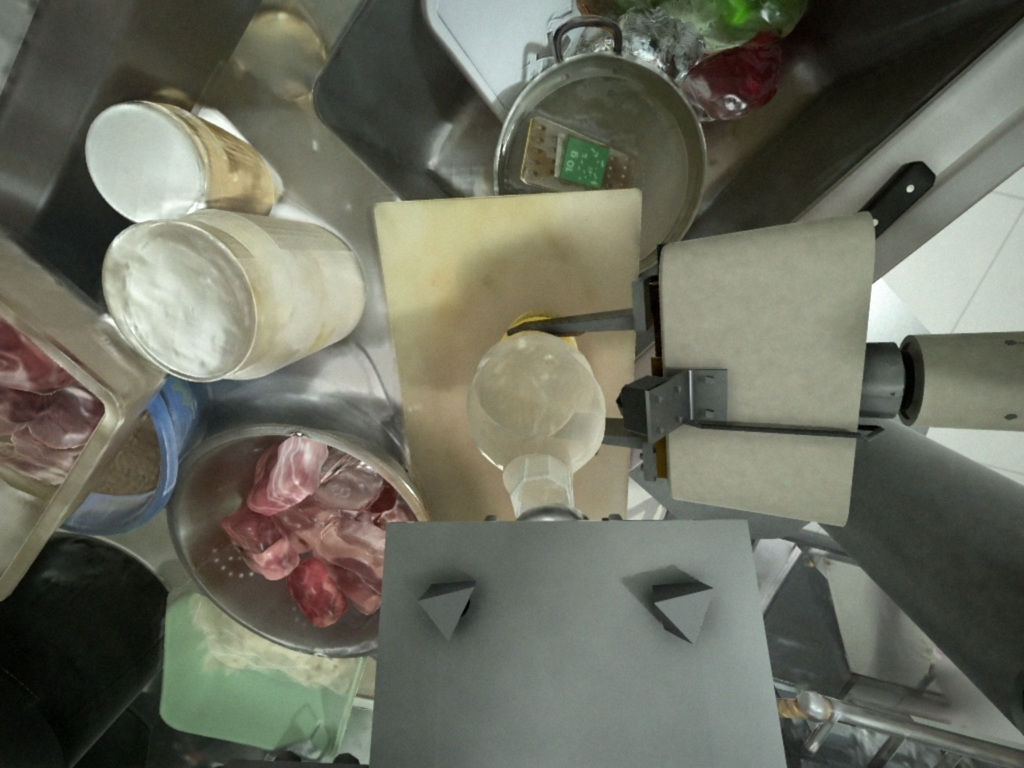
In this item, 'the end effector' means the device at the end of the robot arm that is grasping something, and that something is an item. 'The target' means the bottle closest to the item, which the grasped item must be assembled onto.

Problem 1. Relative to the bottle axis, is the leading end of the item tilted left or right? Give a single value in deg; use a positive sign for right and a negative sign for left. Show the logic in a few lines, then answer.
Leading end at (553, 545)
10 mm back along its center line: (554, 563)
If it were straight, that would be at (553, 567)
The difference has a component of 0.4 px right
At about 3.32 px/mm, that's 0.4 / 3.32 = 0.1 mm
Its back end leans asin(0.1 / 10) = 1° that way, so its leading end points left
Answer: -1
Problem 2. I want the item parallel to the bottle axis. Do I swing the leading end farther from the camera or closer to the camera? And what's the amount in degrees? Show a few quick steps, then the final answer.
If it were straight, the item would be seen about 39° from end-on
It's seen about 32° from end-on
Its back end leans 39 - 32 = 7° closer to the camera, so its leading end points farther from the camera
Answer: closer, 7°
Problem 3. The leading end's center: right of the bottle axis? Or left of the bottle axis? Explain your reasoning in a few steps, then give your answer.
Leading end at (553, 545), bottle at (542, 502)
Gap along the axis ≈ 24.2 mm
Pushed straight on, it lands at (553, 502)
Its miss has a component of 10.6 px right
Scale that way ≈ 2.63 px/mm
Offset = 10.6 / 2.63 = 4.0 mm
Answer: right
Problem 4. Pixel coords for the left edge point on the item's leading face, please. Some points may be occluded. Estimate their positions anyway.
(507, 543)
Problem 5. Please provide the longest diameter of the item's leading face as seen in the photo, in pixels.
92 px
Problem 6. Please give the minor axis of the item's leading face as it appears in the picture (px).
83 px
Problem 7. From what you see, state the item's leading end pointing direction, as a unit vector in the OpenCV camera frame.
[0.08, -0.20, 0.98]
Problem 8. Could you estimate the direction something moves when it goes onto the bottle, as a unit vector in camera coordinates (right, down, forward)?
[0.09, -0.31, 0.95]
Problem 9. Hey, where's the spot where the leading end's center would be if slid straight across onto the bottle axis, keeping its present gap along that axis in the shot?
(541, 545)
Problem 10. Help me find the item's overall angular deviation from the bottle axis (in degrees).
7°
